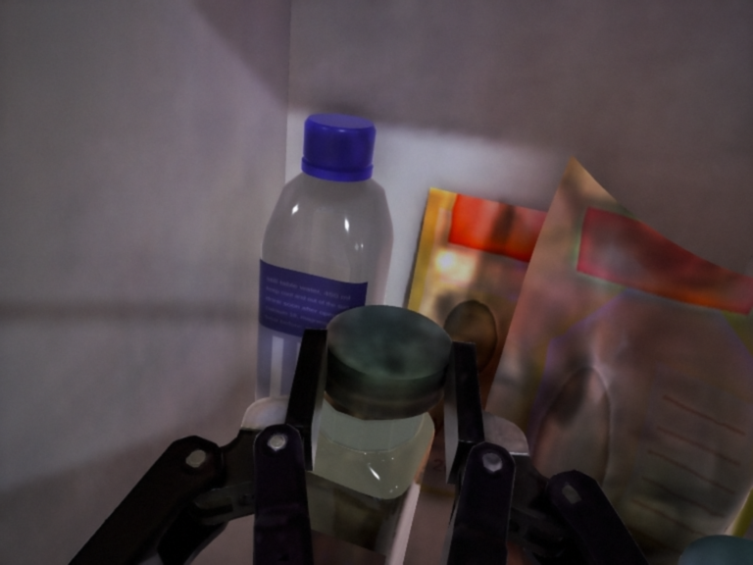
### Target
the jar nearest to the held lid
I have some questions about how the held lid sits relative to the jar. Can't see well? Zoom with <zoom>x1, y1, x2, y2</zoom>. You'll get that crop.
<zoom>270, 300, 490, 520</zoom>
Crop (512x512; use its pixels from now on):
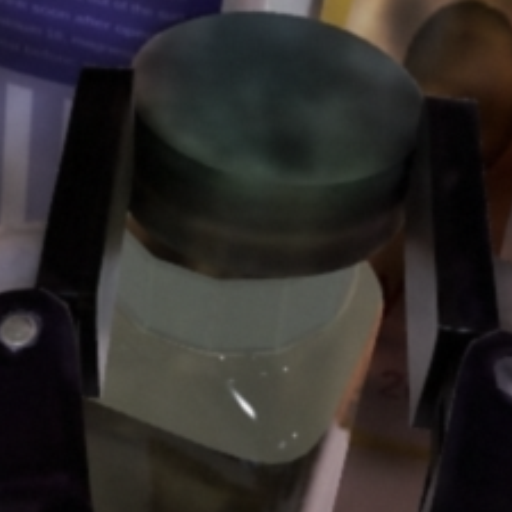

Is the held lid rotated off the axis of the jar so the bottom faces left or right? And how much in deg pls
Left, 1°

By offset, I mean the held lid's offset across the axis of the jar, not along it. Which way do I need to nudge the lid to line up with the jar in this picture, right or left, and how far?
Left, 4 mm

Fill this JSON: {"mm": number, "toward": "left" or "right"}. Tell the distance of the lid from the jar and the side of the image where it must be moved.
{"mm": 4, "toward": "left"}

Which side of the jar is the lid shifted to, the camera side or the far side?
The far side, 3 mm.

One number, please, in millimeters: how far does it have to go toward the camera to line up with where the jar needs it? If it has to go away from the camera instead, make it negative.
+3 mm

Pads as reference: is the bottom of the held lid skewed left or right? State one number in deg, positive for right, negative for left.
-3

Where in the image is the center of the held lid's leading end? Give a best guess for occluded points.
[262, 175]

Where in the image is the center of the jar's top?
[233, 196]

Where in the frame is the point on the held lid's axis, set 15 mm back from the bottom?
[276, 90]

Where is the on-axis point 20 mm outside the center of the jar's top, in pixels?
[248, 82]

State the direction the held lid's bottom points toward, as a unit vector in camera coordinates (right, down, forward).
[-0.13, 0.88, 0.45]

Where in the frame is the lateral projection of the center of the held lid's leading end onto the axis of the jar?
[234, 185]

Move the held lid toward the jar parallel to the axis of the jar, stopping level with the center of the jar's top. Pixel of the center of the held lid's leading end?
[260, 186]
